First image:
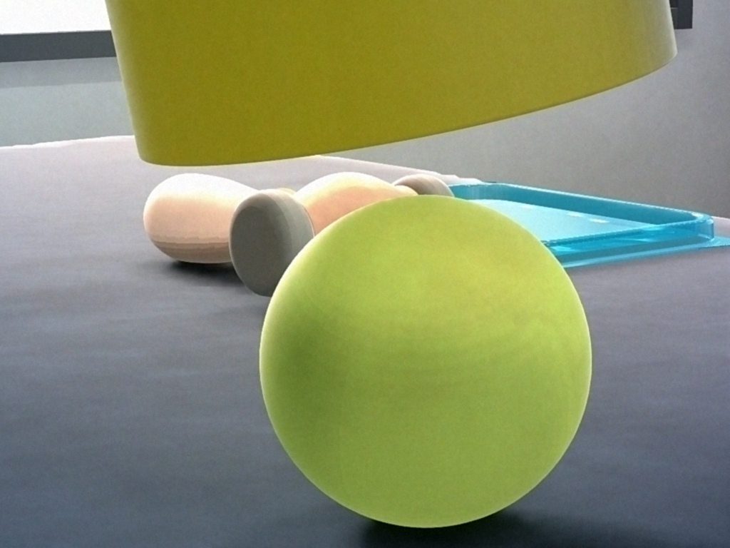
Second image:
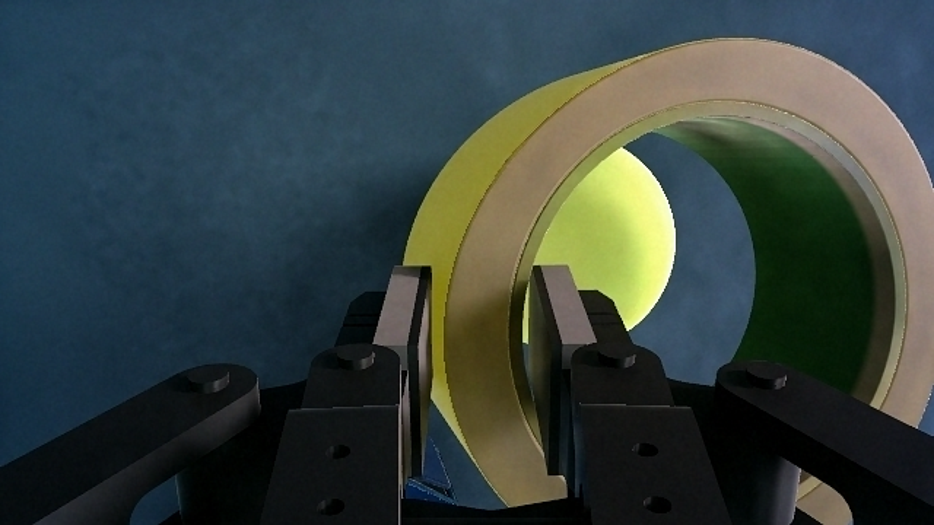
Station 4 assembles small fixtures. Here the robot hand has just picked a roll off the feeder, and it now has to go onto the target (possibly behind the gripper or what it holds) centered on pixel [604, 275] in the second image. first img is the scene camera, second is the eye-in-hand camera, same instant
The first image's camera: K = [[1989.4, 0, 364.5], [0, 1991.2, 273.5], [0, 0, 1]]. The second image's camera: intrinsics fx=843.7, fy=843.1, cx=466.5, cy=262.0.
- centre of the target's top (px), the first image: [425, 198]
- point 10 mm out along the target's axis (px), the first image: [425, 146]
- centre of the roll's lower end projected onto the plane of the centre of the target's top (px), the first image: [405, 202]
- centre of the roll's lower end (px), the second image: [614, 283]
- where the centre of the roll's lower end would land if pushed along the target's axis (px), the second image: [586, 260]
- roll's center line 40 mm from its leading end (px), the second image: [694, 311]

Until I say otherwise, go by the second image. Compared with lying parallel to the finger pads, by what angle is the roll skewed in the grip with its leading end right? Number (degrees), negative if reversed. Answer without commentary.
-13

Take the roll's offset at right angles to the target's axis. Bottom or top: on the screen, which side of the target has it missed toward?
top

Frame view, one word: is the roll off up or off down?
up
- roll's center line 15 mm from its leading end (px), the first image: [390, 25]

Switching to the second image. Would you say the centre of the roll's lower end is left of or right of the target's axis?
left

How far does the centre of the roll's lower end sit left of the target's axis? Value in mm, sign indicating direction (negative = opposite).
5.2

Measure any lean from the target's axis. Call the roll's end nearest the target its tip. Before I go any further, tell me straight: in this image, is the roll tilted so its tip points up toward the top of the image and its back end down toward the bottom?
No

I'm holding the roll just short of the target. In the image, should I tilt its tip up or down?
Up
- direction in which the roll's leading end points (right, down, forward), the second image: [-0.22, -0.11, 0.97]
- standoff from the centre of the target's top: 18.7 mm
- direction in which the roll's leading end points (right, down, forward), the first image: [0.19, 0.96, 0.19]
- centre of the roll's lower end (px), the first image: [405, 104]
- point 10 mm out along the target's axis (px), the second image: [619, 288]
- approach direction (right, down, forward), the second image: [-0.23, -0.30, 0.93]

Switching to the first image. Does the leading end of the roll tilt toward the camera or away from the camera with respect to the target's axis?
away
